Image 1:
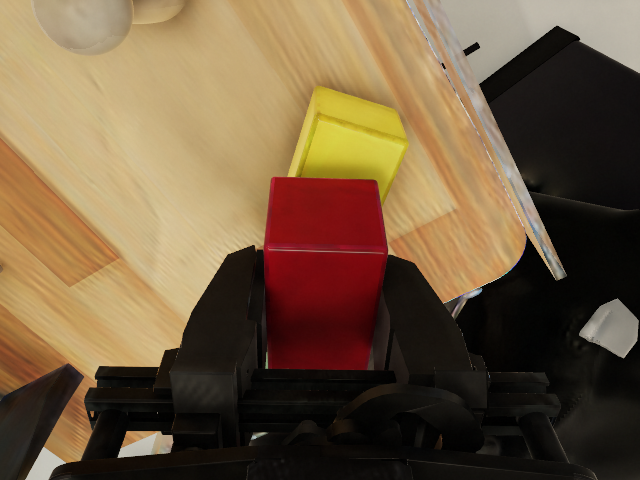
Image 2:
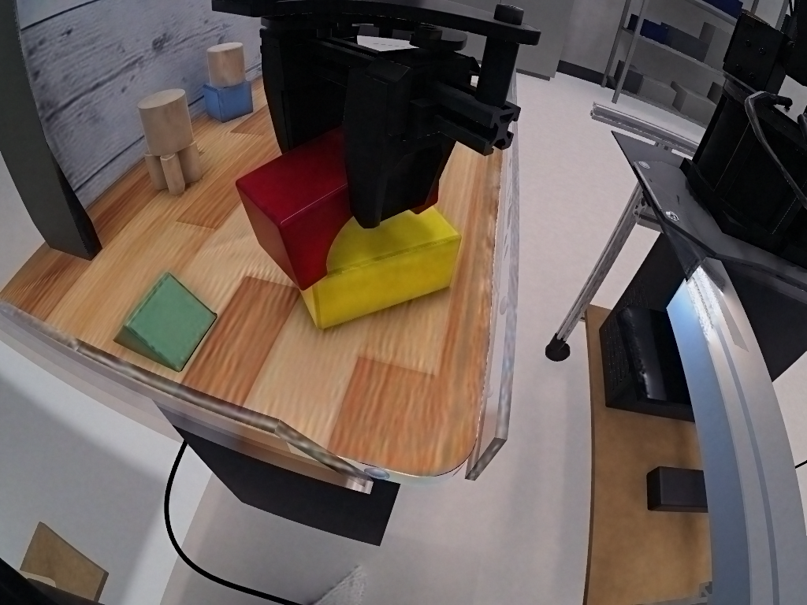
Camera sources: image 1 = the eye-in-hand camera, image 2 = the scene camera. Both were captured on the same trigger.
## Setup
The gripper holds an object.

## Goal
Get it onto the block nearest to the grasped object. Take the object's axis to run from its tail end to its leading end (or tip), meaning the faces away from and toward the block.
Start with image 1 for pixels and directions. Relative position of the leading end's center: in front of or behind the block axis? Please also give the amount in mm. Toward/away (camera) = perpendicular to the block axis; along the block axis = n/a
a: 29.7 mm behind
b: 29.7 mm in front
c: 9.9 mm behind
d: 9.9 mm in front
c
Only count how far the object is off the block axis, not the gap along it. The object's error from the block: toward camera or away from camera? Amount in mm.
Away from camera, 9.9 mm.
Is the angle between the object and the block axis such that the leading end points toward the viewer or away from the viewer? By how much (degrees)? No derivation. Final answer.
9° toward
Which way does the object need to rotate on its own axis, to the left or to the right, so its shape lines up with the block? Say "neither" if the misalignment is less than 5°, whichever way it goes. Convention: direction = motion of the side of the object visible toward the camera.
right
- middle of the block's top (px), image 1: [331, 216]
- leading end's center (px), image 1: [319, 255]
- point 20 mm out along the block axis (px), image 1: [332, 251]
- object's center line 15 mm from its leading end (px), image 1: [320, 291]
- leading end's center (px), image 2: [349, 222]
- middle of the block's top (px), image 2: [376, 231]
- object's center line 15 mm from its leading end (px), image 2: [344, 189]
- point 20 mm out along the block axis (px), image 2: [379, 186]
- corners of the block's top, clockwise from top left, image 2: [288, 229], [426, 195], [464, 235], [312, 279]
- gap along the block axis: 7.2 mm
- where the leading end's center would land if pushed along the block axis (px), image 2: [349, 237]
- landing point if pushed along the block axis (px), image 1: [319, 243]
